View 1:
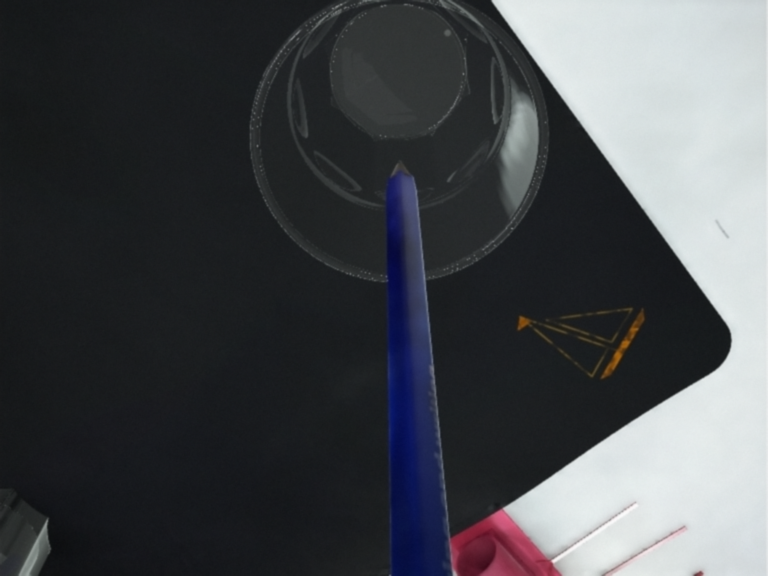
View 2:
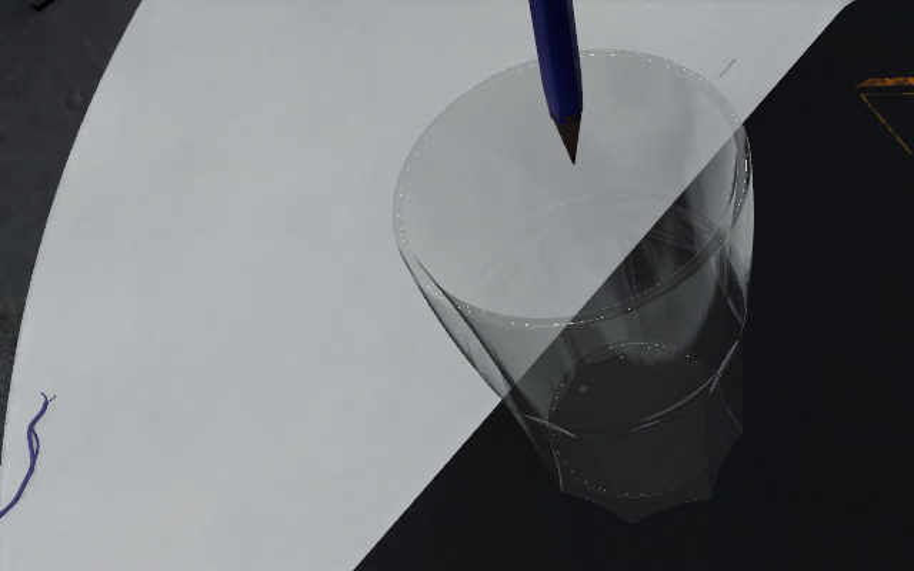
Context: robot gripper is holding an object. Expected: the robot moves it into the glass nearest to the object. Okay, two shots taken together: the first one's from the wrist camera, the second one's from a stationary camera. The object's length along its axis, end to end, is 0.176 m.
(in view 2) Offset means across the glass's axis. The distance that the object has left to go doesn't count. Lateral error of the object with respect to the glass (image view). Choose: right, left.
Right
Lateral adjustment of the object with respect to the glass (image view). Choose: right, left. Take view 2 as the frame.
Left
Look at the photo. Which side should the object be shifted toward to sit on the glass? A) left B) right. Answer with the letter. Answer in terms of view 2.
A
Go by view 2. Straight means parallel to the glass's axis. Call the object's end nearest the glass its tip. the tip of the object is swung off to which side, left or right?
left
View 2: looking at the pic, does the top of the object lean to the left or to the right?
right
